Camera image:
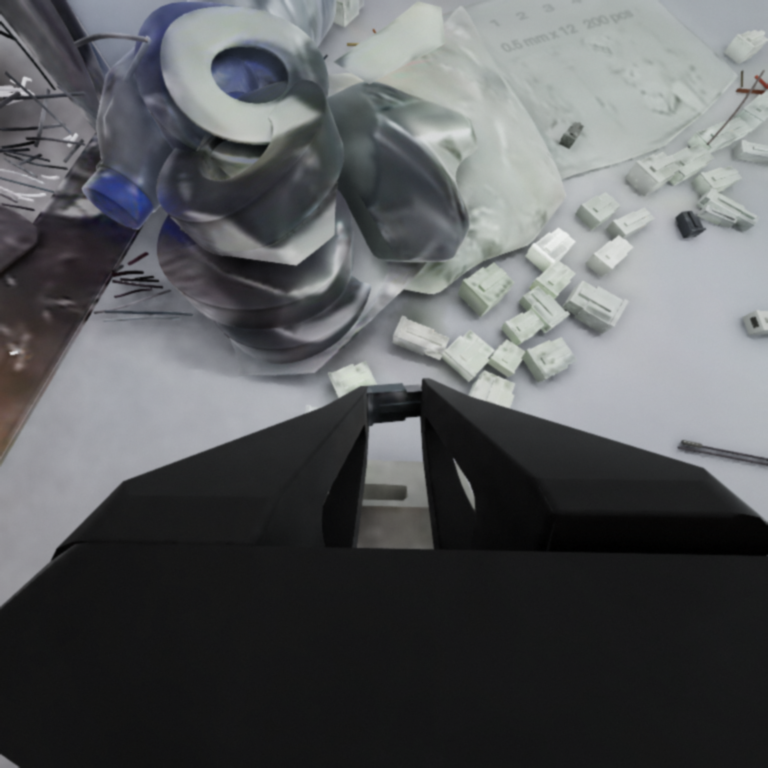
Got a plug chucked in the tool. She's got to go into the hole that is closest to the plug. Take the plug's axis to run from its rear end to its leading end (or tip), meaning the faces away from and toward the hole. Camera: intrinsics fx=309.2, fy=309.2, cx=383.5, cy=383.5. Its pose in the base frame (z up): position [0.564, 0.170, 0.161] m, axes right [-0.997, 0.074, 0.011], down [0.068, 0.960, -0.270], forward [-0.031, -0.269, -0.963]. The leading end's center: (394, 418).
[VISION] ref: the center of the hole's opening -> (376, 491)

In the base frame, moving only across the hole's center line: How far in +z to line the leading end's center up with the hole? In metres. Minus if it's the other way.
0.0000
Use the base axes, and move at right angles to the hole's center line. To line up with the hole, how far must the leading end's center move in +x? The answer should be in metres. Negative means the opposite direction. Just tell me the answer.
0.0053
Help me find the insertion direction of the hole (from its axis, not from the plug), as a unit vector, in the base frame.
[0.09, 0.86, -0.50]
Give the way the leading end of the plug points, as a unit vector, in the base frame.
[0.06, 0.75, -0.66]
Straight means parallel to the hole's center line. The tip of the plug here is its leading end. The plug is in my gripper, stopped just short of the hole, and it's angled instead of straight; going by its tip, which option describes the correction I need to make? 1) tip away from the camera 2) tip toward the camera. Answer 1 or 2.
2
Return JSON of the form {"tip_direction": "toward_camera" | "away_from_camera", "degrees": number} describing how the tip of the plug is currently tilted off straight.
{"tip_direction": "away_from_camera", "degrees": 11}
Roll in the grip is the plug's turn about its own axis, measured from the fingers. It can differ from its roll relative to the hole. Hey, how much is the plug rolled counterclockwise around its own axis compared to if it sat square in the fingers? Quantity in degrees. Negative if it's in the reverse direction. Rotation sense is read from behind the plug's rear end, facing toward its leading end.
12
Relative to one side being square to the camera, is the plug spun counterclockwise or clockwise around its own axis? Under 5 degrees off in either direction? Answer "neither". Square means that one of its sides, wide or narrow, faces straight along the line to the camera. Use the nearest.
counterclockwise
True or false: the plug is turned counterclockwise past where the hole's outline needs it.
True
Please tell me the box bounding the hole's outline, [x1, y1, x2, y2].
[344, 483, 408, 500]
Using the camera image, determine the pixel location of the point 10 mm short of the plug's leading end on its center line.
(394, 392)
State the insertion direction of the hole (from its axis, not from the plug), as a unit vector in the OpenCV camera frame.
[-0.03, 0.97, 0.24]
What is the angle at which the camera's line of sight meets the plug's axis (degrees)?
58 degrees
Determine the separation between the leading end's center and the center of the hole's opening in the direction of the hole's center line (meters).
0.0285 m
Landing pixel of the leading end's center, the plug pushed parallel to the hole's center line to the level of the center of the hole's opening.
(391, 492)
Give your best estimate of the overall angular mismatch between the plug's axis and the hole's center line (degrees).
11 degrees
